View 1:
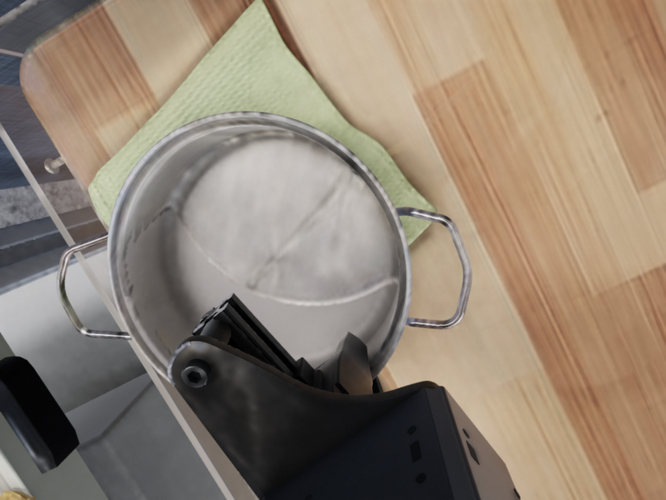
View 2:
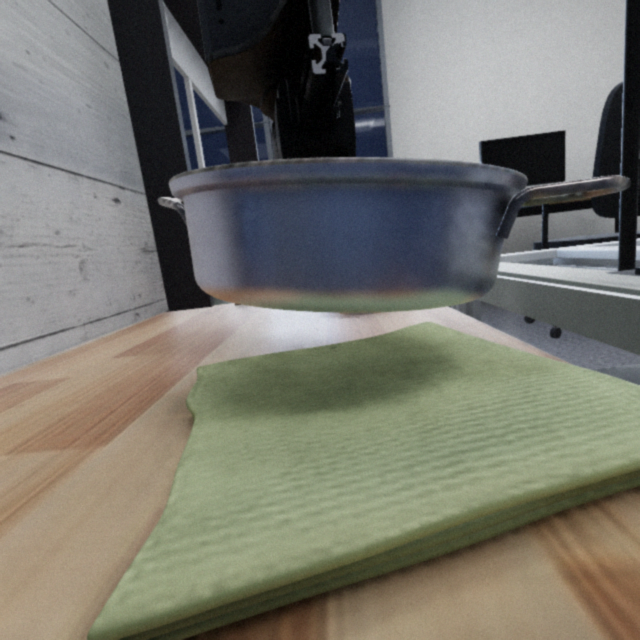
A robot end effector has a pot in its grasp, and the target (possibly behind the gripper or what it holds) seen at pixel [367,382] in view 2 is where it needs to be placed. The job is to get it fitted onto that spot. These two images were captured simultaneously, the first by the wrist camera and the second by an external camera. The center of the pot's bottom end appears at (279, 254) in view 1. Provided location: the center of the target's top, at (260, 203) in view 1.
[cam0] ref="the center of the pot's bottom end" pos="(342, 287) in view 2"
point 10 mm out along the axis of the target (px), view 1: (254, 206)
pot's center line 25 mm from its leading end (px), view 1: (255, 272)
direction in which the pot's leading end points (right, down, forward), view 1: [0.21, -0.22, 0.95]
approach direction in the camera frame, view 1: [0.09, -0.21, 0.97]
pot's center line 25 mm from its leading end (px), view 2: (343, 205)
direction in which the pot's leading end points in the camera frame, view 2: [0.00, 0.97, 0.22]
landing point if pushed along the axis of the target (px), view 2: (350, 363)
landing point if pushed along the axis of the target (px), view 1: (291, 240)
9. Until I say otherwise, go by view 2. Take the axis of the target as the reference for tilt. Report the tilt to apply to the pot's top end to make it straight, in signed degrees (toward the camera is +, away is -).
-2°
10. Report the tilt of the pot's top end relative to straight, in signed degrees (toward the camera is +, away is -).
+2°
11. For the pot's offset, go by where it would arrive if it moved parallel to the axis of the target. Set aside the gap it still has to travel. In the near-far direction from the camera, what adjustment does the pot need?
Move it nearer the camera.
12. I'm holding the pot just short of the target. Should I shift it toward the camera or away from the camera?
I should shift it toward the camera.
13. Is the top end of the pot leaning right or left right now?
Right
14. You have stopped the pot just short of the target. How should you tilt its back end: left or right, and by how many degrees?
Left, 7°
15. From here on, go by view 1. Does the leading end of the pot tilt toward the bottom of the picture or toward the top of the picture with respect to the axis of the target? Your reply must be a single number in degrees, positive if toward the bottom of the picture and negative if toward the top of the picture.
-1
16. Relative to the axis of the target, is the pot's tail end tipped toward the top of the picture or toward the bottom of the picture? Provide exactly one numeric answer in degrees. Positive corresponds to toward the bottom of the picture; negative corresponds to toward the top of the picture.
1
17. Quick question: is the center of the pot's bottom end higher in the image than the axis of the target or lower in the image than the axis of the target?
lower
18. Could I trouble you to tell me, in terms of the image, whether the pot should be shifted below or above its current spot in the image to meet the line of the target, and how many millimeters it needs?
Above, 15 mm
